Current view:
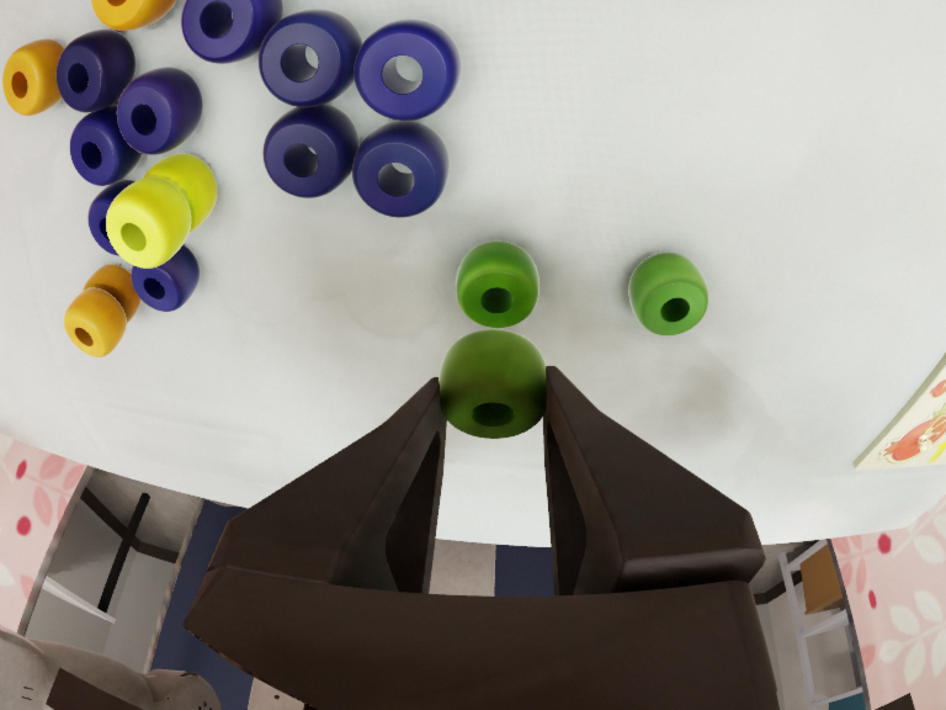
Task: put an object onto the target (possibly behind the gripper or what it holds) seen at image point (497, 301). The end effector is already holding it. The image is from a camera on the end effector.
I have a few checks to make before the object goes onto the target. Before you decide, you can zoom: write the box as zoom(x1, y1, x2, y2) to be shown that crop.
zoom(340, 190, 610, 460)
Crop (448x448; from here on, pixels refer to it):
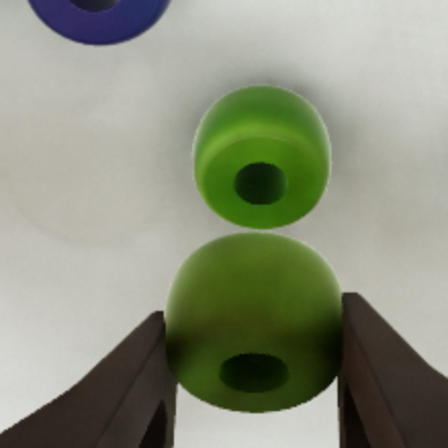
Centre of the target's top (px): (261, 184)
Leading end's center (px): (255, 279)
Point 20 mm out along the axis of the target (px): (259, 252)
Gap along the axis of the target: 31 mm
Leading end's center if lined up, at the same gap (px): (258, 298)
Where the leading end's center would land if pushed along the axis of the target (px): (259, 166)
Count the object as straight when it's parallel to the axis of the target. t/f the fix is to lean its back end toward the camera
true
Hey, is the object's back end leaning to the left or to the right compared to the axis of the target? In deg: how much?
Right, 0.6°
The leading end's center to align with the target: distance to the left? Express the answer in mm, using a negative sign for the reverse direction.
0
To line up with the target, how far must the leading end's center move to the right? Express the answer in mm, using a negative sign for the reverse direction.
0
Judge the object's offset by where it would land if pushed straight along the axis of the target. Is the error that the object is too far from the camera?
No
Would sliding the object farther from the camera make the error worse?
No
